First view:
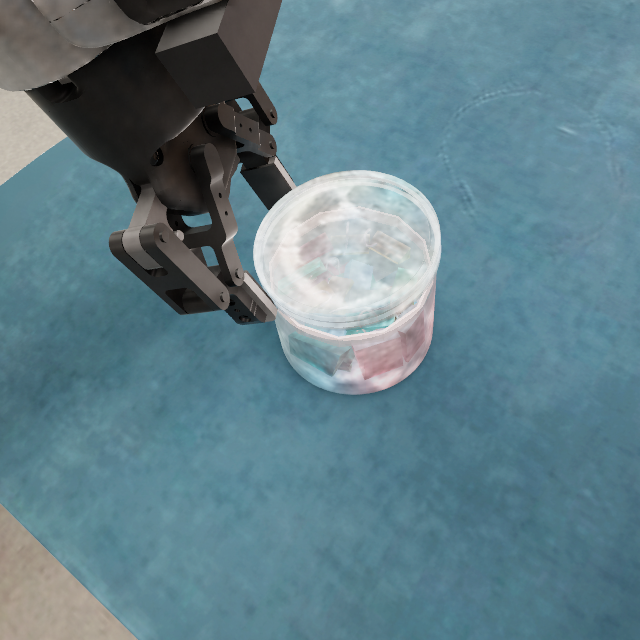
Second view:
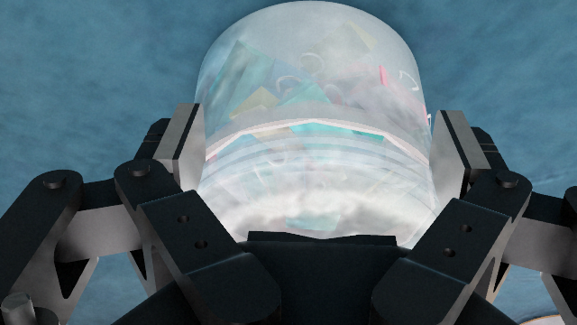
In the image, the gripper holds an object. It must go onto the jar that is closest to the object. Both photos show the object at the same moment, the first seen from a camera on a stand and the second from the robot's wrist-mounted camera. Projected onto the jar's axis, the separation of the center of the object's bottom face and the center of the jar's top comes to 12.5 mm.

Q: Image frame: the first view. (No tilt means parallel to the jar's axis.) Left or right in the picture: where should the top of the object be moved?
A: Right

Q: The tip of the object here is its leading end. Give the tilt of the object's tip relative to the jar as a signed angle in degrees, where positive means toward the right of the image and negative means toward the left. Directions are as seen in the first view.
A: +4.4°

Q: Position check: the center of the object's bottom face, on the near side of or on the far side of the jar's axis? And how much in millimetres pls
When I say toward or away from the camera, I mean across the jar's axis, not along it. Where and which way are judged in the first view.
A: far side, 1.5 mm

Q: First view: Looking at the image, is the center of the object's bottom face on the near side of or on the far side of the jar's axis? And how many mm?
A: far side, 1.5 mm
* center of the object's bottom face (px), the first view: (347, 252)
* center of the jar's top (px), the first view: (349, 268)
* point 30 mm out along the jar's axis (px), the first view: (346, 234)
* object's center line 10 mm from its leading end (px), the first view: (345, 241)
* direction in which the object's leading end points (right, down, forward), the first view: [0.17, 0.54, 0.82]
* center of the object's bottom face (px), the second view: (313, 234)
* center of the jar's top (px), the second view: (309, 207)
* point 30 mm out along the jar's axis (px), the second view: (310, 278)
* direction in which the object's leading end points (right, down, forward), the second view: [0.03, -0.71, 0.70]
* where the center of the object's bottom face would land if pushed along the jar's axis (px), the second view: (313, 206)
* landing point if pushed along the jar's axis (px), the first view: (349, 266)
